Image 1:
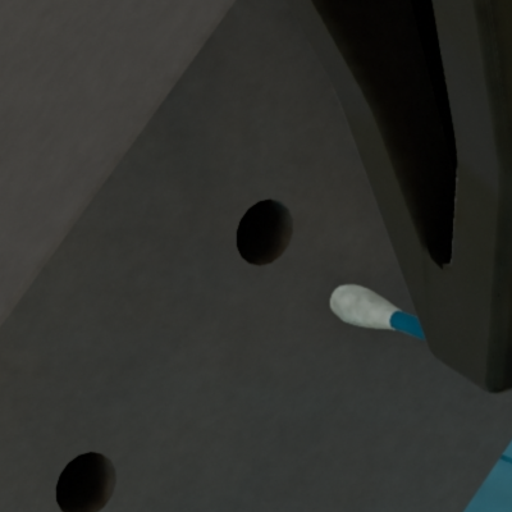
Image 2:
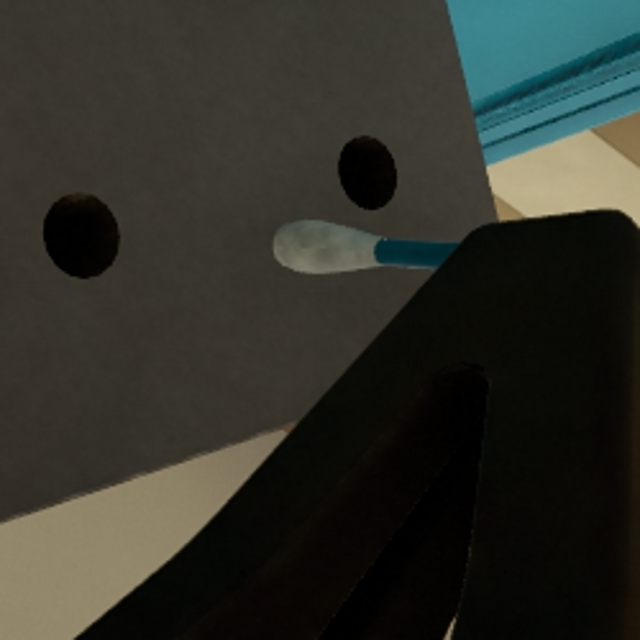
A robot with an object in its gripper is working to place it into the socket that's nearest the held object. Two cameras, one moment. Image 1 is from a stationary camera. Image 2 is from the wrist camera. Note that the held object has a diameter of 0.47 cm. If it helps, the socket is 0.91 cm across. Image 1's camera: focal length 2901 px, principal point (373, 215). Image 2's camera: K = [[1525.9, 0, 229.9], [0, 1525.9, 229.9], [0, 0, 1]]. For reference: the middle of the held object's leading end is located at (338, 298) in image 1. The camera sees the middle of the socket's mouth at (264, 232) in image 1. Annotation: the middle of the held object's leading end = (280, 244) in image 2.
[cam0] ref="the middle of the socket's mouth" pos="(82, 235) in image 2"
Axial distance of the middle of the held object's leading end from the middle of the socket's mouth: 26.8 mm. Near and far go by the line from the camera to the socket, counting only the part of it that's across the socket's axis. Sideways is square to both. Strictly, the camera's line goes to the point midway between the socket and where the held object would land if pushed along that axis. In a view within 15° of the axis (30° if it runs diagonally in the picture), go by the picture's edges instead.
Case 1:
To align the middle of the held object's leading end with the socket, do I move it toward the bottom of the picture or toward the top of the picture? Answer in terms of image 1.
up
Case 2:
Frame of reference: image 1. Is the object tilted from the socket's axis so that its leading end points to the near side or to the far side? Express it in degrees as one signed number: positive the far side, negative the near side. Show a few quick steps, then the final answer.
Leading end at (338, 298)
10 mm back along its center line: (379, 313)
If it were straight, that would be at (387, 322)
The difference has a component of 10.4 px to the near side
At about 6.14 px/mm, that's 10.4 / 6.14 = 1.7 mm
Its back end leans asin(1.7 / 10) = 10° that way, so its leading end points to the far side
So: 10
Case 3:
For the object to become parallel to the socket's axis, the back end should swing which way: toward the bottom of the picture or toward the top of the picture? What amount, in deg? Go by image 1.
3° down
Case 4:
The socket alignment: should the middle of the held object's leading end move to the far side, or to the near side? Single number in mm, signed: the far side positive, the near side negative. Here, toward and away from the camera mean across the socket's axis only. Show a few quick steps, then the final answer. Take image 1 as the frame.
Image 1: leading end at (338, 298), socket at (264, 232)
Image 2: leading end at (280, 244), socket at (82, 235)
Let g be the gap along the axis, d the offset away from image 1's camera, and s the offset downward in image 1
s ≈ 3.6 mm
In image 1 it looks 11.8 mm out along the axis: 0.63 g + 0.78 d - 0.01 s = 11.8
In image 2 it looks 5.8 mm across the axis (down is positive): -0.99 d - 0.17 s = 5.8
Solving: g = 26.8 mm, d = -6.5 mm
So: 6.5
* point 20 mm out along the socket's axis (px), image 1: (354, 274)
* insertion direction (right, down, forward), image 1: [-0.60, -0.26, 0.76]
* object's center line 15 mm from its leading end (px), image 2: (388, 252)
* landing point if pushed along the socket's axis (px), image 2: (133, 277)
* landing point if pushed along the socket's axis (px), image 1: (217, 240)
